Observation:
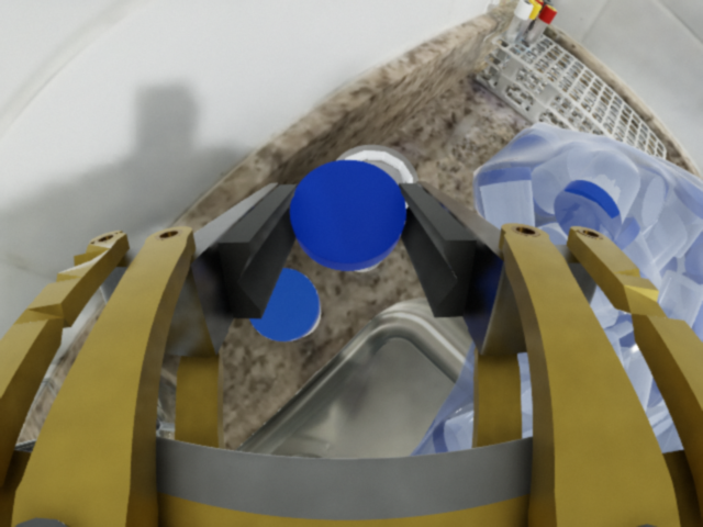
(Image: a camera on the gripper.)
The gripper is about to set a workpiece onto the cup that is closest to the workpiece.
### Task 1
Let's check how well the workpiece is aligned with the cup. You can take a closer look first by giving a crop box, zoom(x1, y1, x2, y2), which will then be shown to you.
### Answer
zoom(220, 100, 510, 390)
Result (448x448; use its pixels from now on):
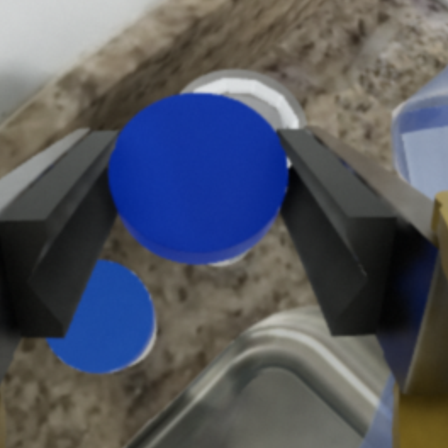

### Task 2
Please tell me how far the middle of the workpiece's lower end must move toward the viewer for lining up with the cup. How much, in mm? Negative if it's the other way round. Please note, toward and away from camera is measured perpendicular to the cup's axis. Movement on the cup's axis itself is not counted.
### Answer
-25

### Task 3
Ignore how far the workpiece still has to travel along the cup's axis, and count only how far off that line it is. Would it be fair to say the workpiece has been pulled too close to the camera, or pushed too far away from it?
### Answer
pulled

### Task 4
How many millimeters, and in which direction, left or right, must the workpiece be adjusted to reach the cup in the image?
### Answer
10 mm, right

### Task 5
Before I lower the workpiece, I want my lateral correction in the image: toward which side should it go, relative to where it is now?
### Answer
The right.

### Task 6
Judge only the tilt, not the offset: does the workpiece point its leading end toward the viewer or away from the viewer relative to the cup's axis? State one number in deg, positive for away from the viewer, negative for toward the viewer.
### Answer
-2

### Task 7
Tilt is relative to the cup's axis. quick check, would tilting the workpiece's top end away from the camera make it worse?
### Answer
yes

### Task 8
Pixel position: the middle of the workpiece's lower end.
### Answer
(198, 182)

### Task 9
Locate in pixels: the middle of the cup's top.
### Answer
(238, 128)

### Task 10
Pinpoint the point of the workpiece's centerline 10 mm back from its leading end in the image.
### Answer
(198, 165)

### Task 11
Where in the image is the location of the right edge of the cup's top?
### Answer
(300, 135)

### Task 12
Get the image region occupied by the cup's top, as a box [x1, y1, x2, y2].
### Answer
[175, 78, 299, 185]

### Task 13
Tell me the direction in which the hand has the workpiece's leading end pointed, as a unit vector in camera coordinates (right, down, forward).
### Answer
[-0.01, 0.29, 0.96]

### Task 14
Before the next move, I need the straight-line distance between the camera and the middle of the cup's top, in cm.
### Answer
15.2 cm

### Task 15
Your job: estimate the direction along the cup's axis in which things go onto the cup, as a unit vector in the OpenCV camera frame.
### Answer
[-0.01, 0.25, 0.97]

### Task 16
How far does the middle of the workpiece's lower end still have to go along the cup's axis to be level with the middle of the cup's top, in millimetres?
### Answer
13 mm

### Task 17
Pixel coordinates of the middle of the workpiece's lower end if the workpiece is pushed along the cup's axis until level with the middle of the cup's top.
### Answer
(198, 199)

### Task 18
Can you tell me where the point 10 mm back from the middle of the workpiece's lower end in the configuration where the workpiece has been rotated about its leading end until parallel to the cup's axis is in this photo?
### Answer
(198, 166)
